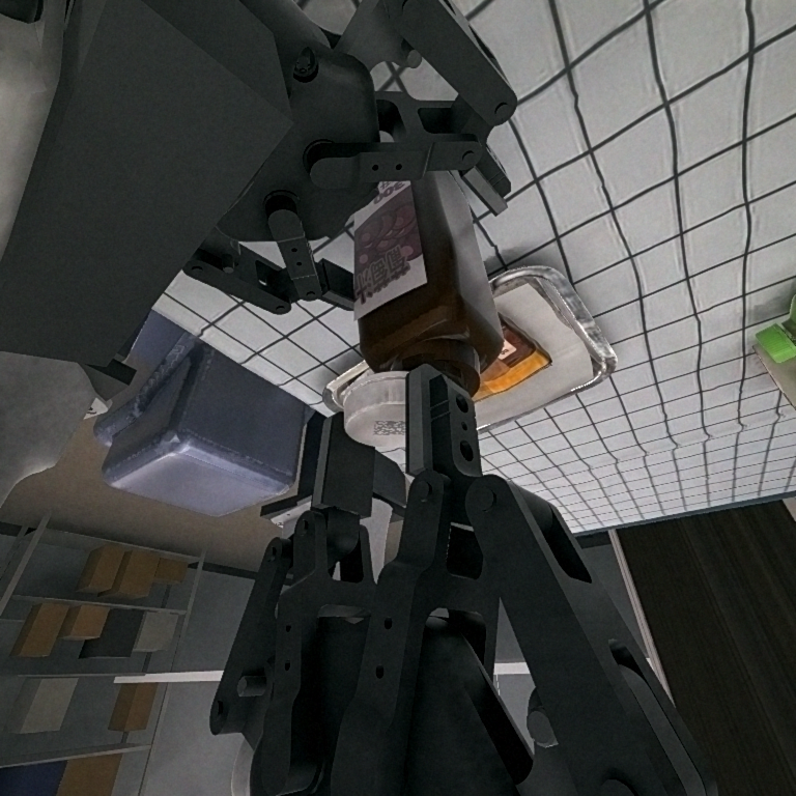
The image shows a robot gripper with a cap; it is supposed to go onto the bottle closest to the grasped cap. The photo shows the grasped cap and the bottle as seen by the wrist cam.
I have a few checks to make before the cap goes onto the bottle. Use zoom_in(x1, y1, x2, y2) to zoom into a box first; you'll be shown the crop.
zoom_in(240, 230, 510, 500)
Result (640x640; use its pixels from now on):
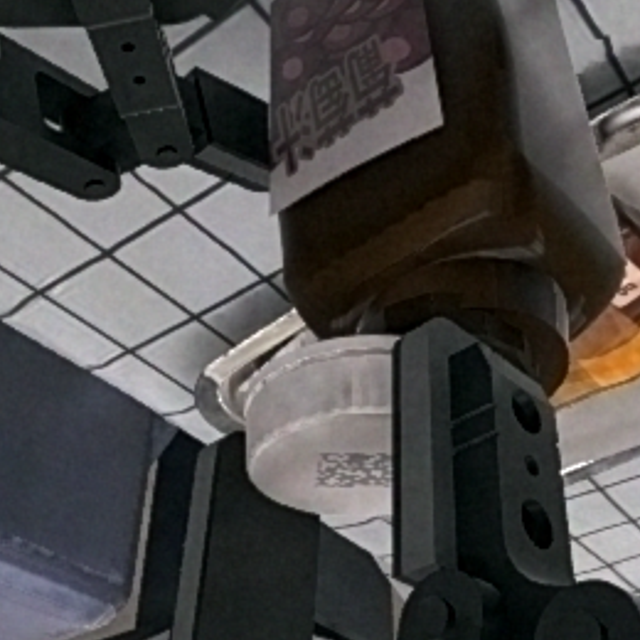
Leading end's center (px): (365, 400)
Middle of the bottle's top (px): (445, 390)
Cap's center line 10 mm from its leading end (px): (368, 455)
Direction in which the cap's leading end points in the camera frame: [-0.05, -0.87, 0.49]
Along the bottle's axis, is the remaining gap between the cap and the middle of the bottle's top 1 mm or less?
No
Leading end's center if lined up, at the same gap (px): (449, 437)
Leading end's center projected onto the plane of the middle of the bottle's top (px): (364, 351)
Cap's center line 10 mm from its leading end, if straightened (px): (366, 452)
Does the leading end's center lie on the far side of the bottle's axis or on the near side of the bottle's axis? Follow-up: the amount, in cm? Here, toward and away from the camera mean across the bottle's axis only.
Near side, 1.24 cm
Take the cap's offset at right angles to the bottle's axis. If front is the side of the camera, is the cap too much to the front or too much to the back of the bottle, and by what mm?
Too much to the front, 12.4 mm.
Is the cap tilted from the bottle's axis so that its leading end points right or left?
Left
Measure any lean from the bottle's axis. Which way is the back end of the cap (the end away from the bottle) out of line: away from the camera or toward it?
Away from the camera
